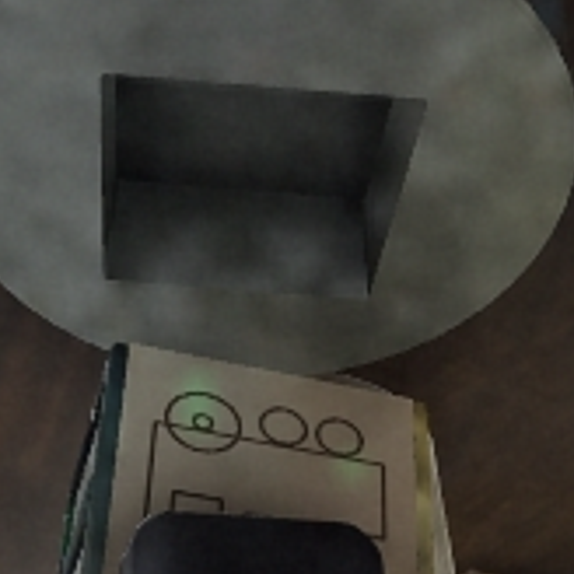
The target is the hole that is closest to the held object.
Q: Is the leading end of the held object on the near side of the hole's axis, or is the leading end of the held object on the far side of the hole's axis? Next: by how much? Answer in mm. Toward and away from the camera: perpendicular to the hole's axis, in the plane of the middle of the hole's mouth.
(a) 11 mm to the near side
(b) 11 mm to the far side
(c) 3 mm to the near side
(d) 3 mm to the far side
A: d
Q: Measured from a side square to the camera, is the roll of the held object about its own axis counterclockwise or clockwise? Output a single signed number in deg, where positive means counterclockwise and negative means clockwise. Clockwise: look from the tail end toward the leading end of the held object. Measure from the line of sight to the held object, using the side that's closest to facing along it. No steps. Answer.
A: -13.6
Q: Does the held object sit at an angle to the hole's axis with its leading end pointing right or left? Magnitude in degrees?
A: 0.6° right
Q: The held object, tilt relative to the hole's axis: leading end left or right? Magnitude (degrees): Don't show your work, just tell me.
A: 0.6° right
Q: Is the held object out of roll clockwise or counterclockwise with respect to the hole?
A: clockwise
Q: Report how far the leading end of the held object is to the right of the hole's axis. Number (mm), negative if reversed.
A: 0
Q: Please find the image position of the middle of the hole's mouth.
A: (248, 199)
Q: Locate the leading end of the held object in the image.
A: (233, 446)
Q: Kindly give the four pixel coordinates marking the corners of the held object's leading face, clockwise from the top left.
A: (113, 334), (428, 397), (326, 532), (69, 486)
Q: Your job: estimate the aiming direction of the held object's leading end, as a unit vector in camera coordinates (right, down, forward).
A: [0.08, -0.88, 0.47]
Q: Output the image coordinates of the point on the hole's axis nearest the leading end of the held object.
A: (237, 428)
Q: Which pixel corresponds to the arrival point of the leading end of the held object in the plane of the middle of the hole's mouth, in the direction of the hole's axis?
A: (244, 219)
